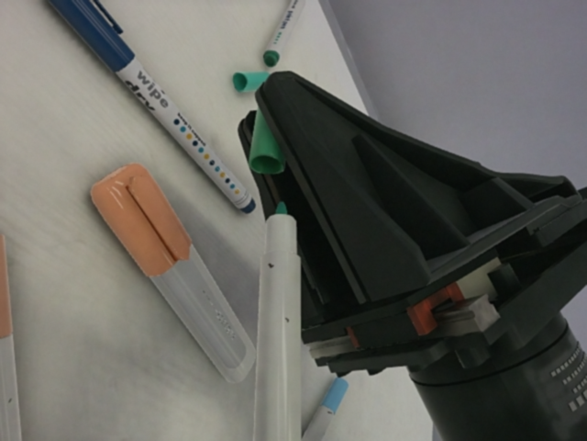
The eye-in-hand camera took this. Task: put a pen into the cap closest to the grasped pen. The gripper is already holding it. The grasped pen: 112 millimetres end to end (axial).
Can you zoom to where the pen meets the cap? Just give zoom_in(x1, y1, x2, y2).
zoom_in(160, 130, 390, 360)
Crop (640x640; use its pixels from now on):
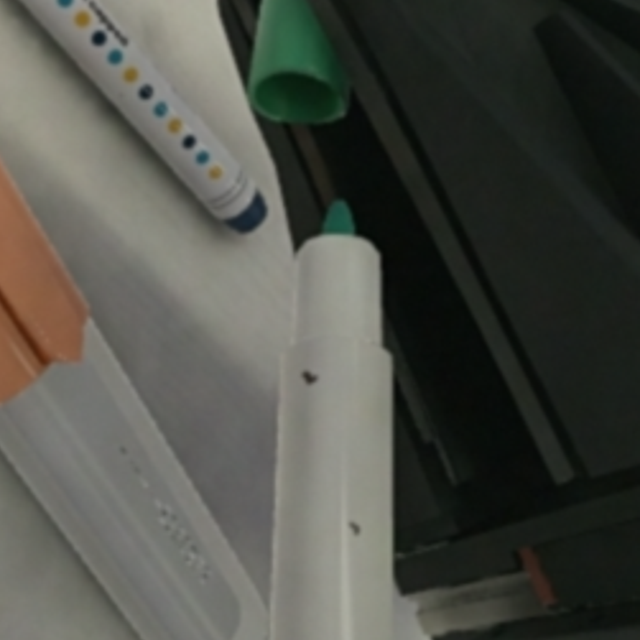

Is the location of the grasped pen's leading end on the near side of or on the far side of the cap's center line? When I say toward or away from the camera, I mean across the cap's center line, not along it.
Far side

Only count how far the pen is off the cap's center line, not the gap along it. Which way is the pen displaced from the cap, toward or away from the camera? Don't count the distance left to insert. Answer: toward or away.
away

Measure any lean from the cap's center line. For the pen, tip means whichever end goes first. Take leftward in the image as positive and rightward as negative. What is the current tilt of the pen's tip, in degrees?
5°

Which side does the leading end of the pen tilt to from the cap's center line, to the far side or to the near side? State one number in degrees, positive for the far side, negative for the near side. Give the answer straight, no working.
-3

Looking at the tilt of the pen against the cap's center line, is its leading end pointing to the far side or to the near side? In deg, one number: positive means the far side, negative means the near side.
-3
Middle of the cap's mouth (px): [296, 98]
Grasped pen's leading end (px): [339, 201]
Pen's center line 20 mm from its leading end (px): [336, 368]
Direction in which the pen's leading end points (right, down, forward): [0.00, -0.91, 0.41]
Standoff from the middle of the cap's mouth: 12.3 mm
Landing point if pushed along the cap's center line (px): [348, 112]
